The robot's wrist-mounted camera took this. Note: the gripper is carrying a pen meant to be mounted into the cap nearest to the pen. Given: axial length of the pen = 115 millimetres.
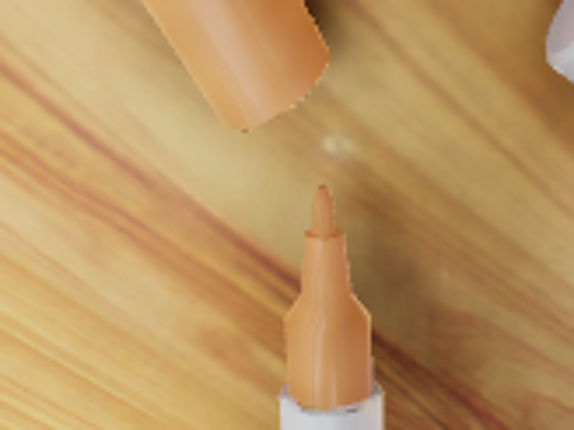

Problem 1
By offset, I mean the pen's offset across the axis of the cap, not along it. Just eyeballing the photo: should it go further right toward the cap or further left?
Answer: It should go further right.
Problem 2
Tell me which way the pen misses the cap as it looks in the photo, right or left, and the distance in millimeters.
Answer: Left, 1 millimeter
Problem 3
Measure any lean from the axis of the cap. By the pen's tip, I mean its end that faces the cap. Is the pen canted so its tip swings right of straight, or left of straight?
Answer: Right
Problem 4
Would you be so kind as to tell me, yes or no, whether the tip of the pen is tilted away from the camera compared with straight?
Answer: Yes
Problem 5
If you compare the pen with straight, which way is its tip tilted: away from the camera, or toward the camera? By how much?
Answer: Away from the camera, 9 degrees
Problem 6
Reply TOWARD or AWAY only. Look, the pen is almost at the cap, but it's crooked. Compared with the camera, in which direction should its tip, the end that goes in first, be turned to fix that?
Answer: TOWARD
